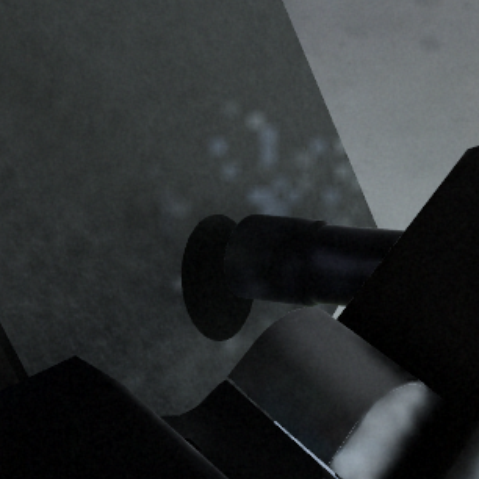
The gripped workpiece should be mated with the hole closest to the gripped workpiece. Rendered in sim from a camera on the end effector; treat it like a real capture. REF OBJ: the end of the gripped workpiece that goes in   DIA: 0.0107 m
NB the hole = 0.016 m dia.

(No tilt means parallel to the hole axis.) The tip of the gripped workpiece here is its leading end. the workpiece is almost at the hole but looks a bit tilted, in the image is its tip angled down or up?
its tip is angled up.

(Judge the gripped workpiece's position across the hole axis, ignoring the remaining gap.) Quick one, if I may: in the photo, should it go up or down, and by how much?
Down, 2.0 mm

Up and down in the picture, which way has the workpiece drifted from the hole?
Up

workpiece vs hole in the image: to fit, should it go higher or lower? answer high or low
low

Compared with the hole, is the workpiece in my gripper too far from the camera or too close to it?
It's too far from the camera.

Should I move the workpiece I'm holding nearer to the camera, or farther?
I should move it nearer.

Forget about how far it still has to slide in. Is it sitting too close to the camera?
No
